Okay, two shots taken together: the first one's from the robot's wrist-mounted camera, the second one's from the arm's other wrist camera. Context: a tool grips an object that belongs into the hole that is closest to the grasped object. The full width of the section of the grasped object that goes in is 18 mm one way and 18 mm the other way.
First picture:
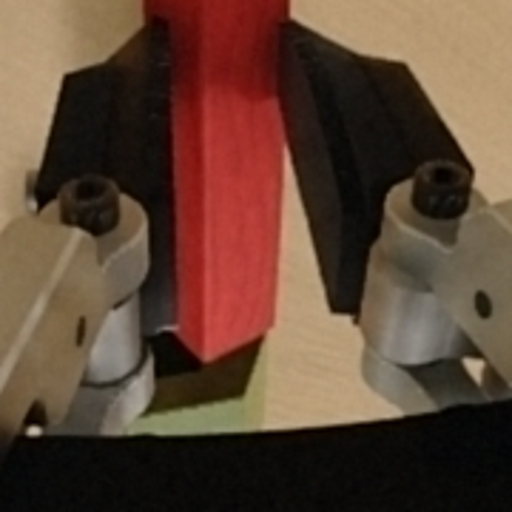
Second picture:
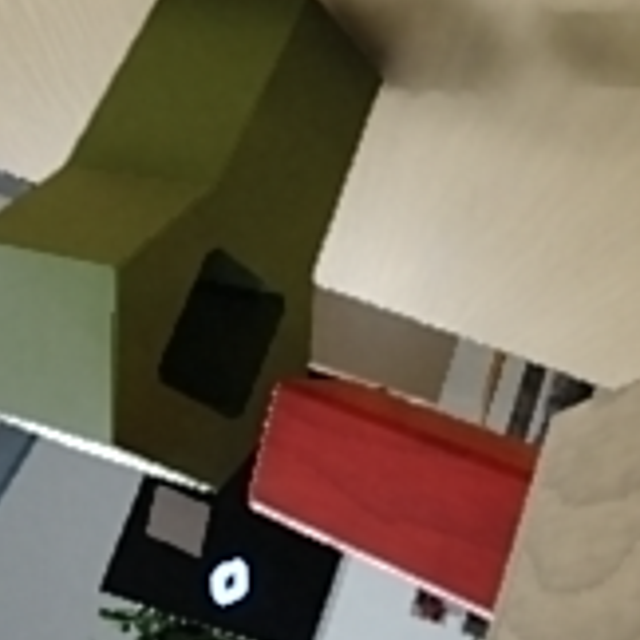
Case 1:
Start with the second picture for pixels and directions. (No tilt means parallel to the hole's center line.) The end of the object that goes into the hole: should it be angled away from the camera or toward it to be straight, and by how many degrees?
Toward the camera, 2°

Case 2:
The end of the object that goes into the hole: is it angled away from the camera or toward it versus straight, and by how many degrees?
Away from the camera, 2°

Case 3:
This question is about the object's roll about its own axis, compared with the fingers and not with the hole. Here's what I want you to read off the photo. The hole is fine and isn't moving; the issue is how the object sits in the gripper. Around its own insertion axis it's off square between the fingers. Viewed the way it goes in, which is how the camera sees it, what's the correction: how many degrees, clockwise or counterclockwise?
32 degrees clockwise

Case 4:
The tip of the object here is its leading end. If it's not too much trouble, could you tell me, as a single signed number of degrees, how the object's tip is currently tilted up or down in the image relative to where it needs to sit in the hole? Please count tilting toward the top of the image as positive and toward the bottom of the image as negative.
+5°

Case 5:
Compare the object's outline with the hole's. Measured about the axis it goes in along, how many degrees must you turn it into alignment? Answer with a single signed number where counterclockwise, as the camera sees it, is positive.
-19 degrees

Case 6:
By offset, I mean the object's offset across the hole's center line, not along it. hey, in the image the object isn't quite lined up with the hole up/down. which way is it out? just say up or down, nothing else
down

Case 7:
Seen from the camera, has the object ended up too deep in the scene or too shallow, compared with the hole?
Too deep

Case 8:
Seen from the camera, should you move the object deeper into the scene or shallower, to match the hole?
Shallower
